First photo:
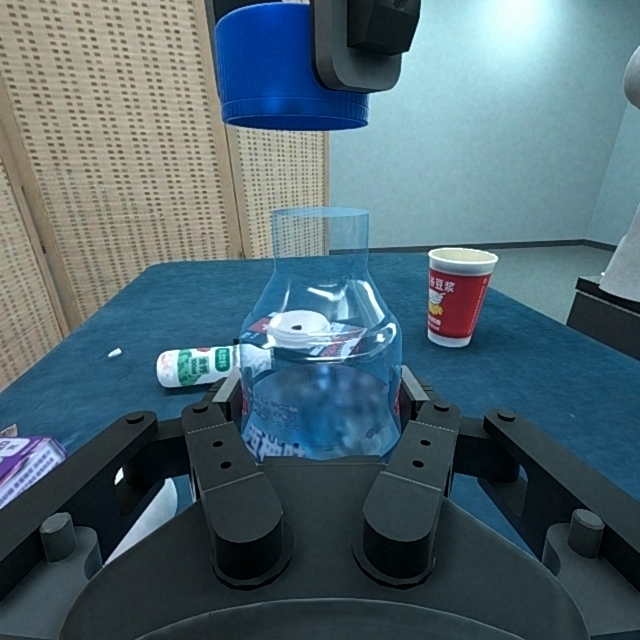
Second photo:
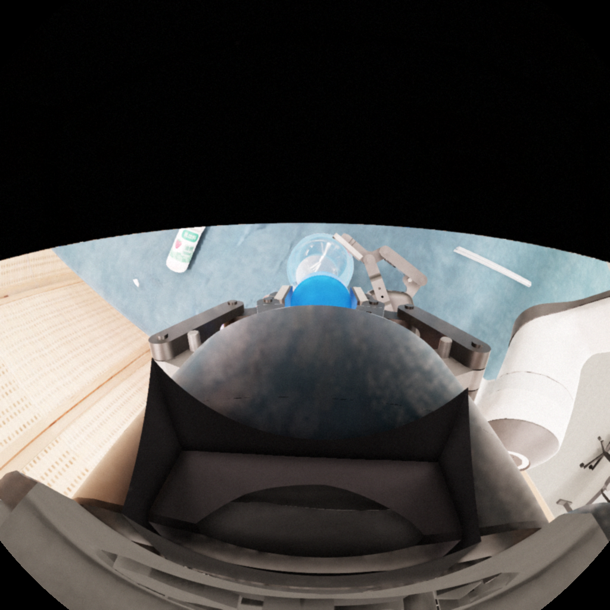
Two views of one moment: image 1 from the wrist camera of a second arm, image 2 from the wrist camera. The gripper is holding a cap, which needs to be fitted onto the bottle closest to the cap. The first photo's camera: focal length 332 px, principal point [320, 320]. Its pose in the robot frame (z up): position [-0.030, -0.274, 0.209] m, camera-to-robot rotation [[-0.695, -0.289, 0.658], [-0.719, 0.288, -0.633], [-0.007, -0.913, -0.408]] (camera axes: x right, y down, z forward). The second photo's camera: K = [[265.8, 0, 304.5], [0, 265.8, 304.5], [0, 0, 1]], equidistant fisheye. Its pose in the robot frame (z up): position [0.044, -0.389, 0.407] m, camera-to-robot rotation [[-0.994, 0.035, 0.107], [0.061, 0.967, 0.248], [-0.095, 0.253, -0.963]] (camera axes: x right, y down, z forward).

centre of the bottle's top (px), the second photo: [316, 276]
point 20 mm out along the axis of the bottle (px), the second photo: [315, 280]
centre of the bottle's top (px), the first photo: [320, 210]
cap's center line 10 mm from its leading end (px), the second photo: [321, 302]
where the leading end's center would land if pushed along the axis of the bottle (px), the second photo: [322, 292]
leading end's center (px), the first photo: [296, 124]
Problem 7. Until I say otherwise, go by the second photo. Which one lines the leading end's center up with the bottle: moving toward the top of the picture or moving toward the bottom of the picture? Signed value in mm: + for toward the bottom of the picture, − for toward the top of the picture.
-13
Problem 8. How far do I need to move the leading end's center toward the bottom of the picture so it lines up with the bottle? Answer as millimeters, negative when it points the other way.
-13
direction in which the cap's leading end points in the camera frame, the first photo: [-0.01, 0.91, 0.42]
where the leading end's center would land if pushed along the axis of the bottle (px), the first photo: [299, 215]
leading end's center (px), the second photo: [321, 299]
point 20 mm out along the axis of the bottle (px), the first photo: [320, 145]
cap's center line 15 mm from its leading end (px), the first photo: [295, 59]
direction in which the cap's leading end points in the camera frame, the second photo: [0.07, -0.25, 0.97]
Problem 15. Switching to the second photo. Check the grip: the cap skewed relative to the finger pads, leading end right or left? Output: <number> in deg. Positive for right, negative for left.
0
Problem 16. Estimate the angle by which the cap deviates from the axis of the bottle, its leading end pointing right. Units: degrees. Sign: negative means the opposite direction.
-1
